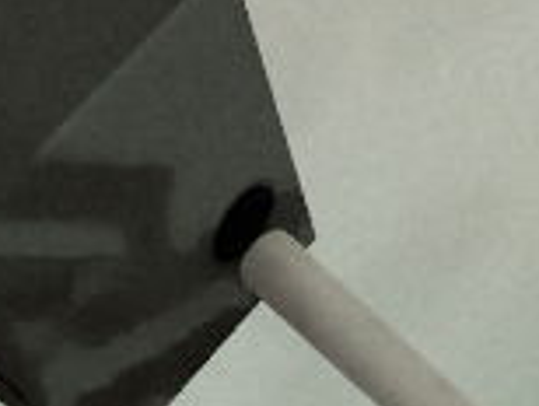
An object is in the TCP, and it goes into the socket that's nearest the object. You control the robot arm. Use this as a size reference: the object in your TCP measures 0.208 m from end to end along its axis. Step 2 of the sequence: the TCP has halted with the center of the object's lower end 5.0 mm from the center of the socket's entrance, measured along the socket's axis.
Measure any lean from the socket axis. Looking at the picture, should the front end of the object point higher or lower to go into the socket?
lower

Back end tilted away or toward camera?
toward
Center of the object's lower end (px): (264, 257)
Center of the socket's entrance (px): (242, 224)
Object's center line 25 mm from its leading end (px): (412, 393)
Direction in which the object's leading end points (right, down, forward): [-0.67, -0.61, 0.42]
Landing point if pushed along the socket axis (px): (232, 234)
